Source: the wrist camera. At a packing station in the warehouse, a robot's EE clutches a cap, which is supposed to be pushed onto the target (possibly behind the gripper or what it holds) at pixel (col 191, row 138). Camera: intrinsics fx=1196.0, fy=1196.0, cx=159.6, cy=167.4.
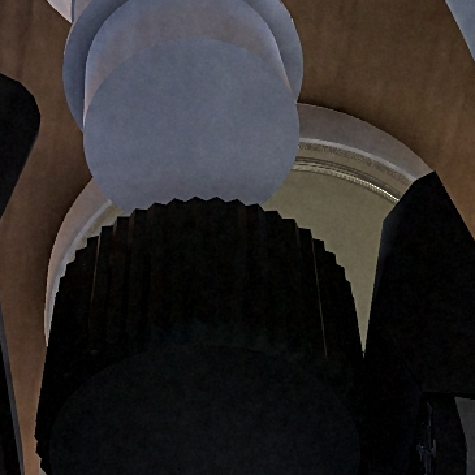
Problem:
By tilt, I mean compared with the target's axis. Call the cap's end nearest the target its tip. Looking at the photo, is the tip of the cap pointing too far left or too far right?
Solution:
It's pointing too far right.

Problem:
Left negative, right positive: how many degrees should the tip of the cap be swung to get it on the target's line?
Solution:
-5°

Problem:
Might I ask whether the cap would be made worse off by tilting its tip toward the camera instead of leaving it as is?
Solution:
Yes

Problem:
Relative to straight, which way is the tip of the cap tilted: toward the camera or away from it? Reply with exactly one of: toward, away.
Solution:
toward

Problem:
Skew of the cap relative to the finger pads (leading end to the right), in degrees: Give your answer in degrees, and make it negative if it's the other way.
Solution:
0

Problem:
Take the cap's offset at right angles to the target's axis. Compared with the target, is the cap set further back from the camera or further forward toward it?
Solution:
Further back
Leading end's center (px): (203, 317)
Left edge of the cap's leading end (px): (56, 327)
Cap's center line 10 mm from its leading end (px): (203, 385)
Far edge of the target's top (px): (202, 229)
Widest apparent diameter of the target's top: 217 px
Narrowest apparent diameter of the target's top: 191 px
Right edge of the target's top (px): (300, 124)
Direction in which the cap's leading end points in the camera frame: [0.03, -0.56, 0.83]
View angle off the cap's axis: 41 degrees
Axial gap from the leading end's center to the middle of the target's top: 25.2 mm
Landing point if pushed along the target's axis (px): (189, 195)
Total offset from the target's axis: 8.0 mm
